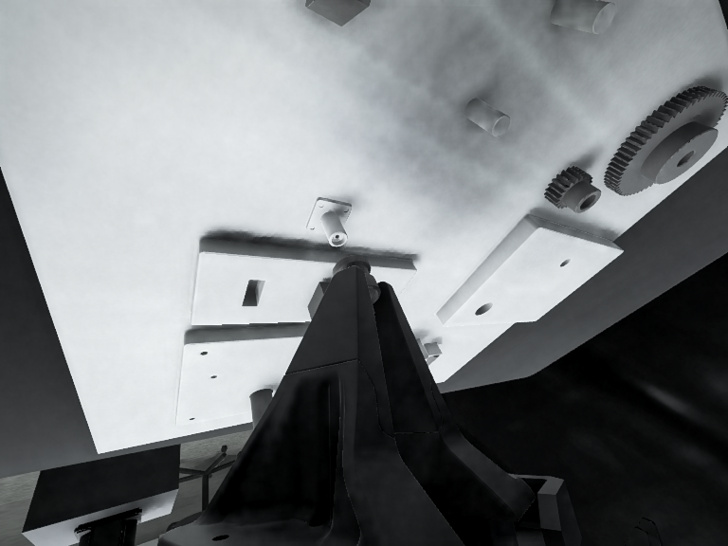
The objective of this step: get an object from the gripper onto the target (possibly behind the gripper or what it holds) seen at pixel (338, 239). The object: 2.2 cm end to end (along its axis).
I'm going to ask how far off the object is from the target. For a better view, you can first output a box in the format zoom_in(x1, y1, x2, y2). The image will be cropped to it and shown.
zoom_in(290, 200, 390, 300)
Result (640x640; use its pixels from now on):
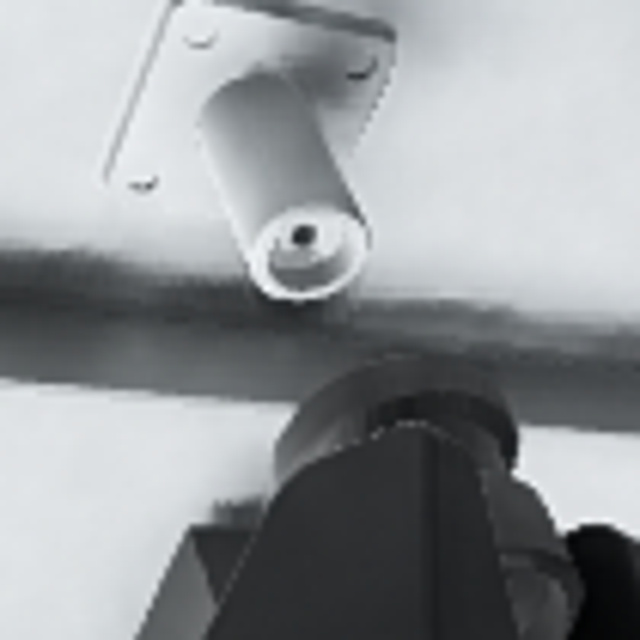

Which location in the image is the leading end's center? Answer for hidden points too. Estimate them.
(388, 438)

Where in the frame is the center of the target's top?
(312, 256)

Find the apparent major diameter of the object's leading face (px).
246

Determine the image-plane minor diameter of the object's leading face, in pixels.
156

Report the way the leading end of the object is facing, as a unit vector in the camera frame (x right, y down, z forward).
[-0.33, -0.72, 0.61]

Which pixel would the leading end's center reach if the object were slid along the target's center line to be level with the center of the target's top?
(300, 241)

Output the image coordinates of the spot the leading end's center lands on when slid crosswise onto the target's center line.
(401, 452)

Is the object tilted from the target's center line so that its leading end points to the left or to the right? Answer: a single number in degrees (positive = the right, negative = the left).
1

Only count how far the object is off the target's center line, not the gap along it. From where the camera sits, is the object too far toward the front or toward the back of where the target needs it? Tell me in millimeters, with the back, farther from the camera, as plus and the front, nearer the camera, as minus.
-1.7 mm
